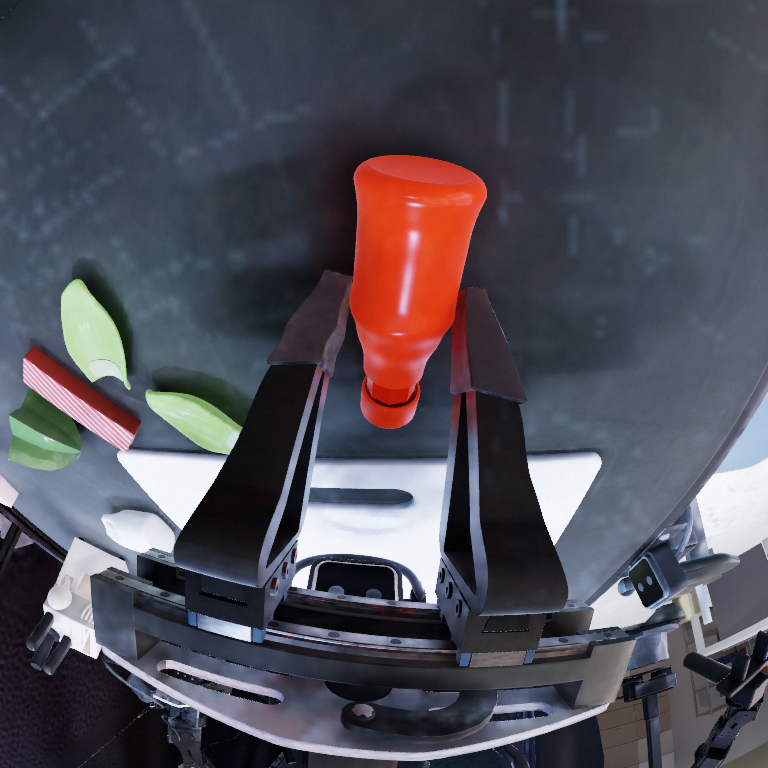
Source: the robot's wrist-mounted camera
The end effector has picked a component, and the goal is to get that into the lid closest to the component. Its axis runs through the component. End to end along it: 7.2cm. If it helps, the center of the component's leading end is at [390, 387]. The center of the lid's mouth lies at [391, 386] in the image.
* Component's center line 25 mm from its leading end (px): [399, 327]
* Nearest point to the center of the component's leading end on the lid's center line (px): [392, 379]
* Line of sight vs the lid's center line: 40.3 degrees
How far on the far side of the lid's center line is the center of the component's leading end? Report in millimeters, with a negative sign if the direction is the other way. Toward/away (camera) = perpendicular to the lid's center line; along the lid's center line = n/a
-3.6
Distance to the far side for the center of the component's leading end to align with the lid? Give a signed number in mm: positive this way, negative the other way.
+3.6
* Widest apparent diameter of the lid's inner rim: 50 px
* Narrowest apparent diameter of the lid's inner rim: 38 px
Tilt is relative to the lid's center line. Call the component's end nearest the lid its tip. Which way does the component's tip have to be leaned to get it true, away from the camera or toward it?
Away
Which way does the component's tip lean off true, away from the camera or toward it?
Toward
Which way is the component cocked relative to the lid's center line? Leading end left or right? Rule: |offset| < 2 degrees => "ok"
ok
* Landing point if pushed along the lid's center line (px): [389, 394]
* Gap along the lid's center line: 3.8 mm
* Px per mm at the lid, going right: 2.9
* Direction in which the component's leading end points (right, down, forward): [-0.09, 0.69, 0.72]
